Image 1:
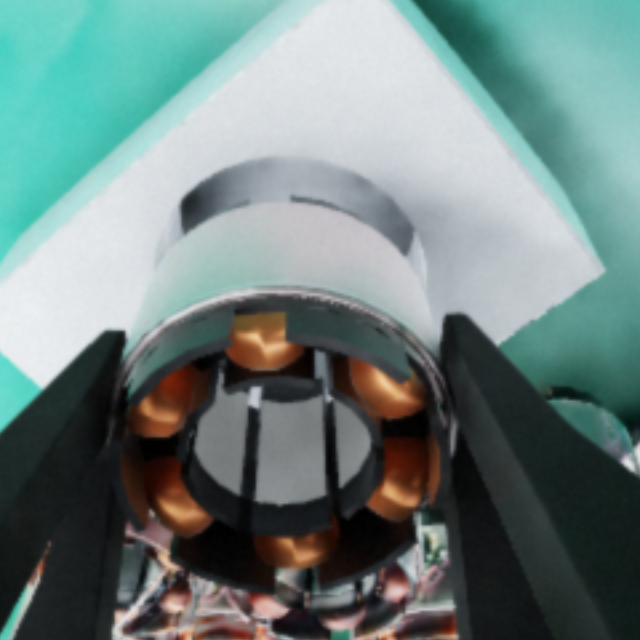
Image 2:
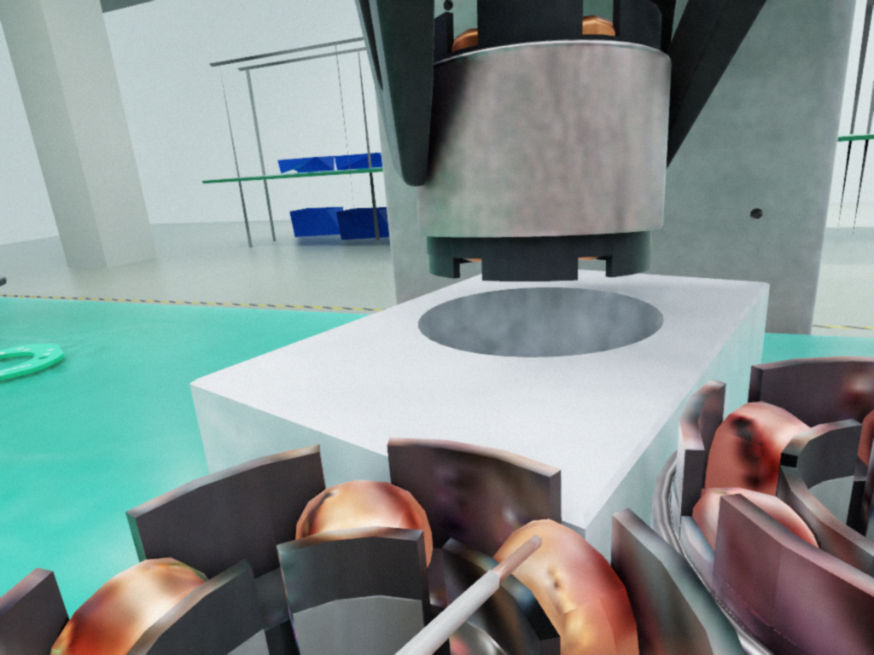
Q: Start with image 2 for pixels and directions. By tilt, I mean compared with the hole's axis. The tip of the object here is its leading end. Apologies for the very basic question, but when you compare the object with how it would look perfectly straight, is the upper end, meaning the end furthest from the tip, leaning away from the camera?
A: Yes
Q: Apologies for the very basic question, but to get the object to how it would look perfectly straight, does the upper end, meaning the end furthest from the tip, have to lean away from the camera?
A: No
